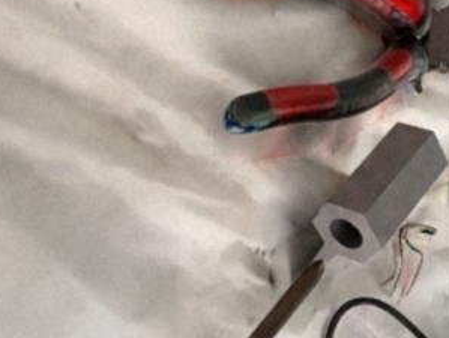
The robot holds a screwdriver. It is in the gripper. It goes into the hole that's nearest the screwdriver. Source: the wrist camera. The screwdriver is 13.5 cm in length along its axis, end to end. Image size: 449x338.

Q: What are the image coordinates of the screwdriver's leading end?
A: (323, 260)

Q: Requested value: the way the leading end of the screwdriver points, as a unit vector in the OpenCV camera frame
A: [0.64, -0.71, 0.30]

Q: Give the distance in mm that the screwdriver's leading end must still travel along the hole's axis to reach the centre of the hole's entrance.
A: 15.9 mm

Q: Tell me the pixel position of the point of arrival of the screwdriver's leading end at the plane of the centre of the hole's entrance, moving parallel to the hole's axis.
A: (350, 228)

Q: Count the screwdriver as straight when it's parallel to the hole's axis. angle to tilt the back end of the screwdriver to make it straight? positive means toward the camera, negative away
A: +4°

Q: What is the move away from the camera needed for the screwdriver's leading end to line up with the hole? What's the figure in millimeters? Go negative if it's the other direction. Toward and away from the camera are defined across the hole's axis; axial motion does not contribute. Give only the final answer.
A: 3.8

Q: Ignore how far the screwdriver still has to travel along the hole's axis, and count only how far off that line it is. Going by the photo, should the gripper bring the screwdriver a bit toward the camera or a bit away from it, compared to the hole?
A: A bit away from the camera, 3.8 mm.
